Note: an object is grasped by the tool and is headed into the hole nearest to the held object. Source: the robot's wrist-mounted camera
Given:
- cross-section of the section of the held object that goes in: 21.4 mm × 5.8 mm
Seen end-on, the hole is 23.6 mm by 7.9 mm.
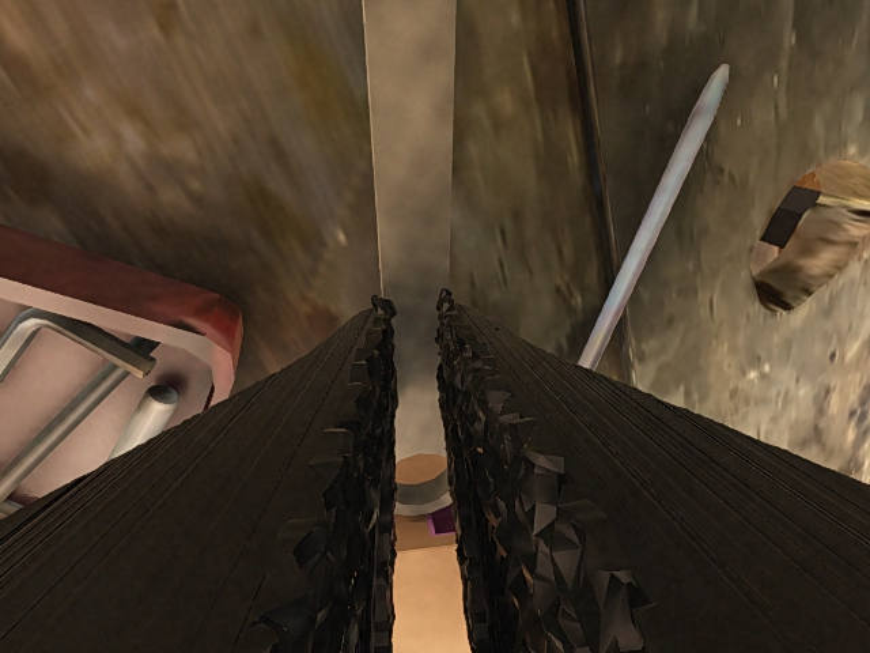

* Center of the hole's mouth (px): [483, 513]
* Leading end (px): [418, 503]
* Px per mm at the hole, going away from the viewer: 3.5
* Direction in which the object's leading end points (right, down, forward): [-0.01, 0.85, 0.52]
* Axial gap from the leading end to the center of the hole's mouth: 2.7 mm
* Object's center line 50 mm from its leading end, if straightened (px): [432, 296]
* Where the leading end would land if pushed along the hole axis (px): [418, 512]
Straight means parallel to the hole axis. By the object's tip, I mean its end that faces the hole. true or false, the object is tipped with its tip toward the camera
false
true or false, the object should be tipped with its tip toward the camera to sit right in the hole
true
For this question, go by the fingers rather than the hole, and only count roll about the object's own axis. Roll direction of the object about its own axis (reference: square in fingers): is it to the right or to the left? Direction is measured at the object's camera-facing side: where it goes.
Right
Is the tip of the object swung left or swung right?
It's swung right.
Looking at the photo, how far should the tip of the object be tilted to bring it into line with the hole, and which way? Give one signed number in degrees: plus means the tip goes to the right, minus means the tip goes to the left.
-3°
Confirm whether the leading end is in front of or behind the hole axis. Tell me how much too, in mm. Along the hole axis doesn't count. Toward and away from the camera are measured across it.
In front, 2.1 mm
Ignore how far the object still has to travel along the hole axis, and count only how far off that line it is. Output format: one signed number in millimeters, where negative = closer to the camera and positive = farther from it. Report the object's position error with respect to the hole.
-2.1
